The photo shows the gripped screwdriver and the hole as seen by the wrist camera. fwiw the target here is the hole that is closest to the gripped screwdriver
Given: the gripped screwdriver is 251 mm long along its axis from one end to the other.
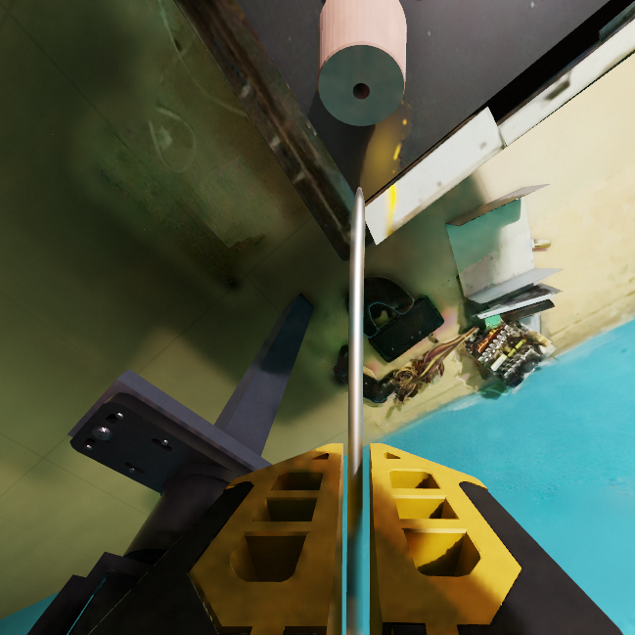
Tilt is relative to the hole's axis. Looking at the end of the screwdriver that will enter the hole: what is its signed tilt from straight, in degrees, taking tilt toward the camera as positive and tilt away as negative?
-8.3°
